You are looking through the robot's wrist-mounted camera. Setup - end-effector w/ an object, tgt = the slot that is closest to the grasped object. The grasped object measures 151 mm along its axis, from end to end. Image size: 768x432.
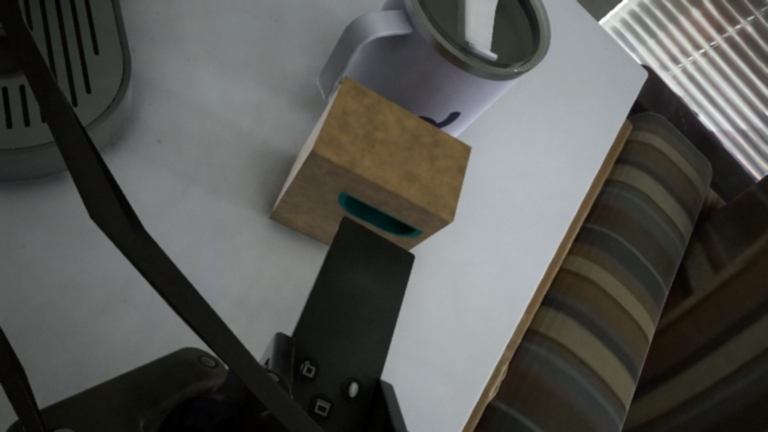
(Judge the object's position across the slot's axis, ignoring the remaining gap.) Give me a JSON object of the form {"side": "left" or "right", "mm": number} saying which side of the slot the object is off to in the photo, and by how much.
{"side": "right", "mm": 2.4}
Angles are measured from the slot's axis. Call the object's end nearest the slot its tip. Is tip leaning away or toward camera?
away
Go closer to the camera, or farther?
Farther.
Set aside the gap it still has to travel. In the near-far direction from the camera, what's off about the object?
It's too near the camera.
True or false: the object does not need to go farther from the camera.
False
